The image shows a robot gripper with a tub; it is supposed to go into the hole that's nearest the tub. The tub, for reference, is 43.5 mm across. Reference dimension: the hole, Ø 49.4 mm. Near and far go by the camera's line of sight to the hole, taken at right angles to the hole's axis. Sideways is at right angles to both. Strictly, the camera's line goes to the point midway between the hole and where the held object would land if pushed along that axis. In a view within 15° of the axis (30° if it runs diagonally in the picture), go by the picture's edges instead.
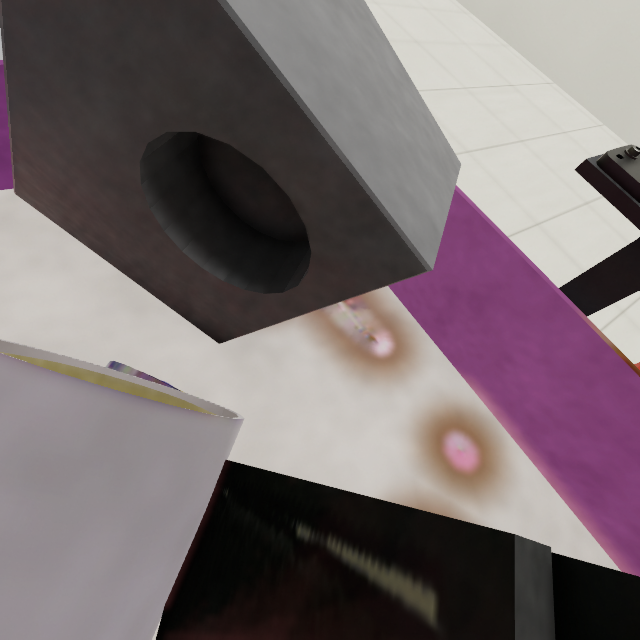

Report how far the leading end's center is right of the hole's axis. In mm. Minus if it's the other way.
3.8
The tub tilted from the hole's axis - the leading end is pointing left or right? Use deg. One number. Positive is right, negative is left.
-13
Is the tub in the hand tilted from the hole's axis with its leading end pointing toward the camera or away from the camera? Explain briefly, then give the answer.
If it were straight, the tub would be seen about 82° from end-on
It's seen about 94° from end-on
Its rear end leans 94 - 82 = 12° away from the camera, so its leading end points toward the camera
Answer: Toward
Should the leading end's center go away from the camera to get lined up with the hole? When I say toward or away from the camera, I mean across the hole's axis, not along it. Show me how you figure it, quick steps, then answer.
Leading end at [126, 380], hole at [225, 229]
Gap along the axis ≈ 46.0 mm
Pushed straight in, it lands at [250, 223]
Its miss has a component of 20.5 px toward the camera
Scale that way ≈ 2.36 px/mm
Offset = 20.5 / 2.36 = 8.7 mm
Answer: Yes
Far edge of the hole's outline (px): [197, 264]
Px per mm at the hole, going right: 4.0
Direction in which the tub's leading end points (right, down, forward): [0.30, -0.91, 0.27]
